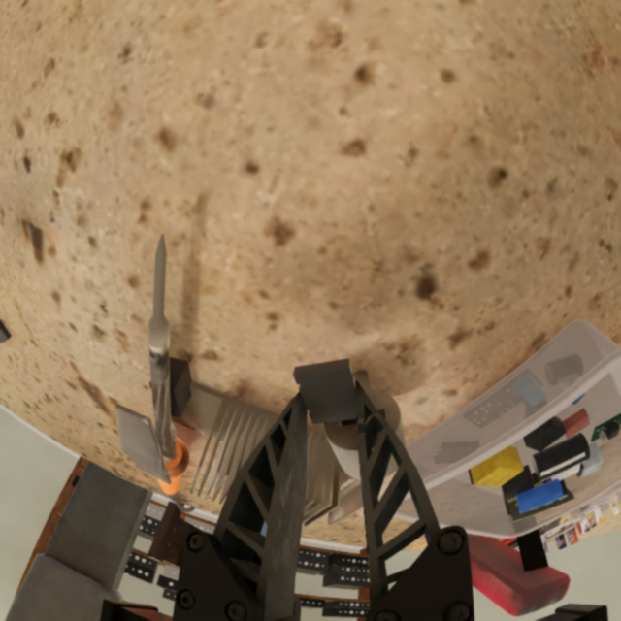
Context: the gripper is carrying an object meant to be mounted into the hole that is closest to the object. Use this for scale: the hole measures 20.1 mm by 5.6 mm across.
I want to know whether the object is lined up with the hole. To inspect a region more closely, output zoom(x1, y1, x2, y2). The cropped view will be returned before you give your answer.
zoom(280, 340, 410, 470)
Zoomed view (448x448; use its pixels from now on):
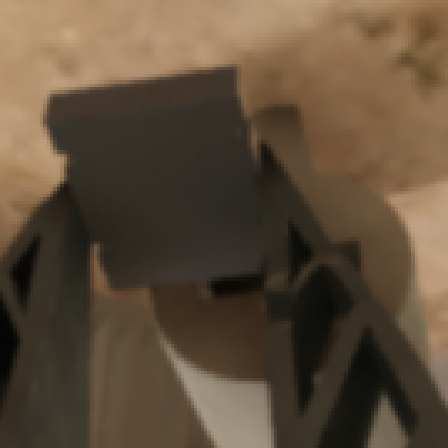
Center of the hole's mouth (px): (279, 270)
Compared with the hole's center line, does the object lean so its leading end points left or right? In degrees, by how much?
3° left
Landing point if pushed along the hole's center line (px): (219, 325)
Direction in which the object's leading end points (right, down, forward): [0.26, 0.86, 0.43]
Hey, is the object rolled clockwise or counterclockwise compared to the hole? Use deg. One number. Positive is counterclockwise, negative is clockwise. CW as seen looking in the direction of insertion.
1
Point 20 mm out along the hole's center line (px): (243, 163)
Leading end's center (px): (201, 284)
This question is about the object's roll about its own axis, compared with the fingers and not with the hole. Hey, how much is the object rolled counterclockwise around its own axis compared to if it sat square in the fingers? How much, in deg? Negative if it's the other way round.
0
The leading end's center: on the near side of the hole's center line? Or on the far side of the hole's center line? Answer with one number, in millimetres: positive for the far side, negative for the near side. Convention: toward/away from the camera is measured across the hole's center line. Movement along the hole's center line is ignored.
-4.9
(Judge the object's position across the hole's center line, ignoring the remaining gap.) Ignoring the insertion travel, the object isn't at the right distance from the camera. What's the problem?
It's too close to the camera.
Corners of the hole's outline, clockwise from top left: (199, 263), (358, 239), (362, 275), (198, 299)
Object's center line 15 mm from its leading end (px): (171, 191)
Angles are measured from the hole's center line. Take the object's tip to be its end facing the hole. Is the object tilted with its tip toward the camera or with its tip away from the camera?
It's tilted 5° with its tip toward the camera.
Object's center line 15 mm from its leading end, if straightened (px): (166, 200)
